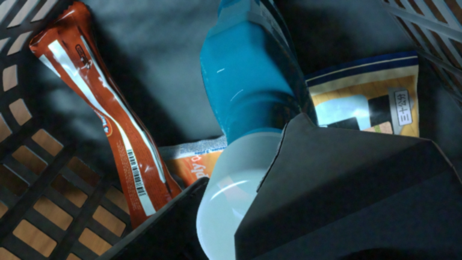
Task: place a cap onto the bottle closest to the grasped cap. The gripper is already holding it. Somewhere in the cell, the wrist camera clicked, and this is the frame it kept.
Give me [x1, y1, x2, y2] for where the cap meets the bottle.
[190, 90, 360, 260]
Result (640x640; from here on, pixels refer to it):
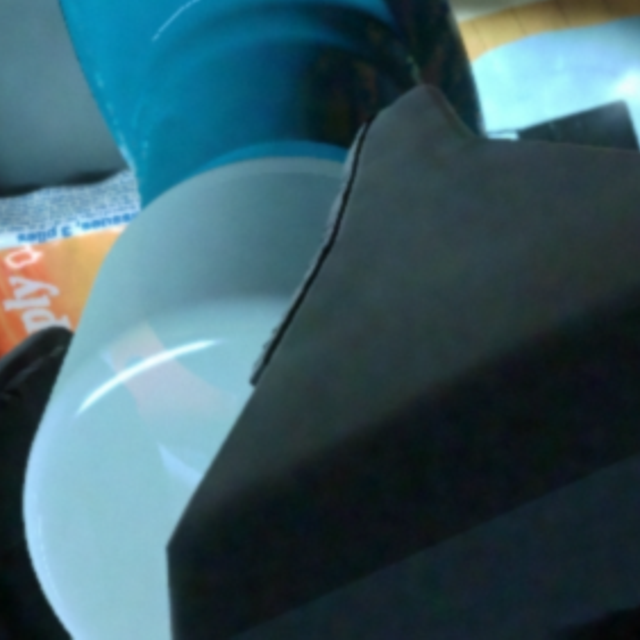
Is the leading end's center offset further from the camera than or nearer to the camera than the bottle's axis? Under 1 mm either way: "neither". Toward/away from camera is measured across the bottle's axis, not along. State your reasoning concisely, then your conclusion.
Leading end at (290, 342), bottle at (290, 284)
Gap along the axis ≈ 5.0 mm
Pushed straight on, it lands at (288, 307)
Its miss has a component of 23.1 px further from the camera
Scale that way ≈ 10.15 px/mm
Offset = 23.1 / 10.15 = 2.3 mm
Answer: Further
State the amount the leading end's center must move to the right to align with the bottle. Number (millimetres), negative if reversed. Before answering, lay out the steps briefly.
Leading end at (290, 342), bottle at (290, 284)
Gap along the axis ≈ 5.0 mm
Pushed straight on, it lands at (288, 307)
Its miss has a component of 3.1 px to the left
Scale that way ≈ 12.07 px/mm
Offset = 3.1 / 12.07 = 0.3 mm
Answer: 0.3
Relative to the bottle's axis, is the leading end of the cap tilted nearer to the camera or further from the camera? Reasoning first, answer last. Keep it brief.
If it were straight, the cap would be seen about 35° from end-on
It's seen about 29° from end-on
Its back end leans 35 - 29 = 6° nearer to the camera, so its leading end points further from the camera
Answer: Further
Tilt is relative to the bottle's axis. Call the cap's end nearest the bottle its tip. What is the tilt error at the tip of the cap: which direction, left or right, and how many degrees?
Right, 4°
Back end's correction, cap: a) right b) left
a
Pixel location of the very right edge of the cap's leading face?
(500, 339)
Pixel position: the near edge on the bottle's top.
(283, 146)
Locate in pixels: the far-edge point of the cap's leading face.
(298, 515)
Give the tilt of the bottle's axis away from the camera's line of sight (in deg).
32
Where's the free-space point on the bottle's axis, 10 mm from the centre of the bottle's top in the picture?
(294, 354)
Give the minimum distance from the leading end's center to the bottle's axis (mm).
2.3
